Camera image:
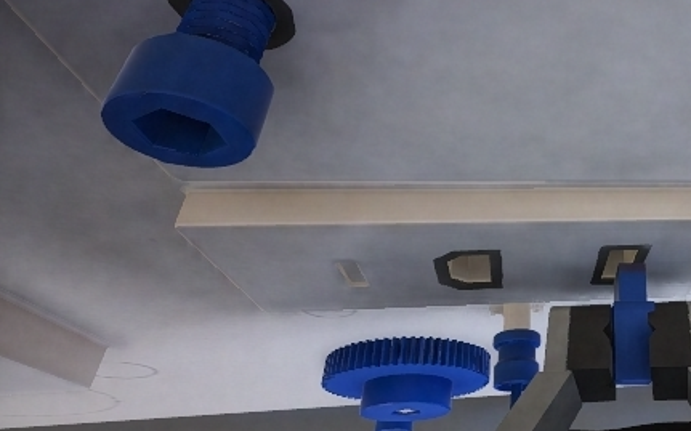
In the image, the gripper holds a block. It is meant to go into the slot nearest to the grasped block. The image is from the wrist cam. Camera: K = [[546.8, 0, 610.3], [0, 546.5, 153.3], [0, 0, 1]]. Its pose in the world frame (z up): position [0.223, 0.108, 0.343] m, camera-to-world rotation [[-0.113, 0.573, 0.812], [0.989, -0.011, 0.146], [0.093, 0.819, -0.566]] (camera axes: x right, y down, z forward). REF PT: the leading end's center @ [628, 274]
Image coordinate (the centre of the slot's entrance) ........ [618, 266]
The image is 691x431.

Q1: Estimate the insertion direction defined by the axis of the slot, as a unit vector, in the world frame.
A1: [0.00, 0.00, -1.00]

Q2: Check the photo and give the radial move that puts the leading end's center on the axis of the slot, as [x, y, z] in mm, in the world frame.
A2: [-1.9, -2.5, 0.0]

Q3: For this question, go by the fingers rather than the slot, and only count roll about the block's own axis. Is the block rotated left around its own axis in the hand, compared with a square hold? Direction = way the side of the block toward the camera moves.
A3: No

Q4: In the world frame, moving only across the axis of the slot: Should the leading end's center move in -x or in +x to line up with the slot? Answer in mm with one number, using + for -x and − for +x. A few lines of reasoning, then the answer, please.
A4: Move right ≈ -2.2 mm, along [-0.18, 0.98, 0.00]
Move away from the camera ≈ -2.3 mm, along [0.98, 0.18, 0.00]
x: -2.2 × -0.18 + -2.3 × 0.98 = -1.9 mm
Answer: 1.9

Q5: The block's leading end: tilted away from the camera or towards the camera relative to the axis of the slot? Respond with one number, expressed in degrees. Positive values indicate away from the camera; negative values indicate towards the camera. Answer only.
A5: -5

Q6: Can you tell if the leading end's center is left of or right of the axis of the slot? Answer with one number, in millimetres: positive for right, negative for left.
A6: 2.2

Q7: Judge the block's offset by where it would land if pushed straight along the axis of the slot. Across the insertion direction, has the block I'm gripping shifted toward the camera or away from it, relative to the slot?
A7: It has shifted away from the camera.

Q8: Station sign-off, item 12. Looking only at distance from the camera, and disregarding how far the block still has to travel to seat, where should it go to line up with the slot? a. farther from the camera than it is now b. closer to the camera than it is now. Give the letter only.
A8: b

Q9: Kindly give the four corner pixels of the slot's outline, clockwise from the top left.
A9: [609, 250], [640, 249], [626, 280], [599, 281]

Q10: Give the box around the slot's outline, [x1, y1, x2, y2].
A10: [599, 249, 640, 281]

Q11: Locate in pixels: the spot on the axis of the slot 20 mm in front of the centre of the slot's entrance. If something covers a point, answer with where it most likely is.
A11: [627, 345]

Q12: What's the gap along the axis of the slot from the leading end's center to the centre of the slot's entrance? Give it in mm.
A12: 1.6 mm

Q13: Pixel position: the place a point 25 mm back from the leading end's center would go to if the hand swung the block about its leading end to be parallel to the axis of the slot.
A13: [640, 375]

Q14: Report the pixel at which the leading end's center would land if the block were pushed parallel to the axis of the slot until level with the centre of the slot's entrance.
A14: [627, 268]

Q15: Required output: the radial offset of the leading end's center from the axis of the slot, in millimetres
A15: 3.2 mm
